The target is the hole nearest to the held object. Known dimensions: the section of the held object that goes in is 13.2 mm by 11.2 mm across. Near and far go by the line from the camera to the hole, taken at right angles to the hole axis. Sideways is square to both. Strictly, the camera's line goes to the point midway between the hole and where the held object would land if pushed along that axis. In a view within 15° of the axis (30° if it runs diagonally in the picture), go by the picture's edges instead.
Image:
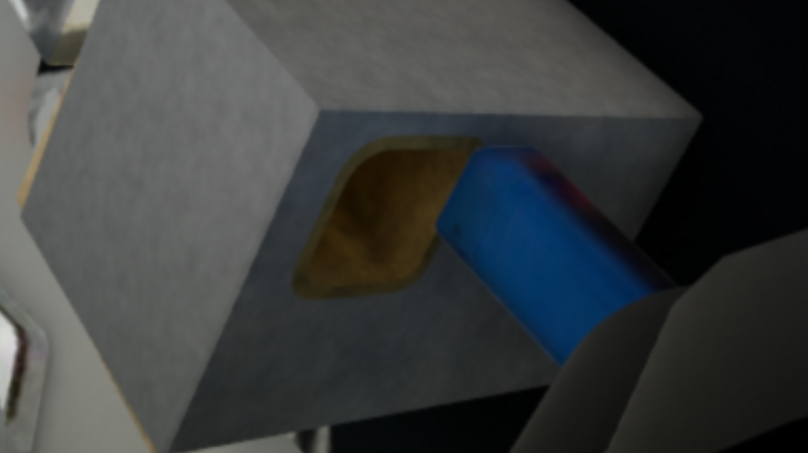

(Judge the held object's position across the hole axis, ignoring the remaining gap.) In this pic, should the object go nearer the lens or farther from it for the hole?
Nearer
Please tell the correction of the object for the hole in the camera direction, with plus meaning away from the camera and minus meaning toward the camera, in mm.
-6 mm
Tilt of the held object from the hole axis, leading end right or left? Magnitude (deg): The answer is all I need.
1° left
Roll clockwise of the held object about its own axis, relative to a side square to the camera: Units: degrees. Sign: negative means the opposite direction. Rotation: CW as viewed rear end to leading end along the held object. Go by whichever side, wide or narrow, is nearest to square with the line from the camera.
-32
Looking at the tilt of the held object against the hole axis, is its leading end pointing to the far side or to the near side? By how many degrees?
1° to the far side
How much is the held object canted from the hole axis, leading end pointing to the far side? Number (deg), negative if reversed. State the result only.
1
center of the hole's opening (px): (388, 218)
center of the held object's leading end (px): (478, 183)
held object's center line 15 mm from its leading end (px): (556, 264)
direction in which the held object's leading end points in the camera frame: [-0.58, -0.52, 0.63]
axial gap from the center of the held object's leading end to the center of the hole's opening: 1 mm
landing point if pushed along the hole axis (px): (474, 179)
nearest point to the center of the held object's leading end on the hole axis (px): (391, 222)
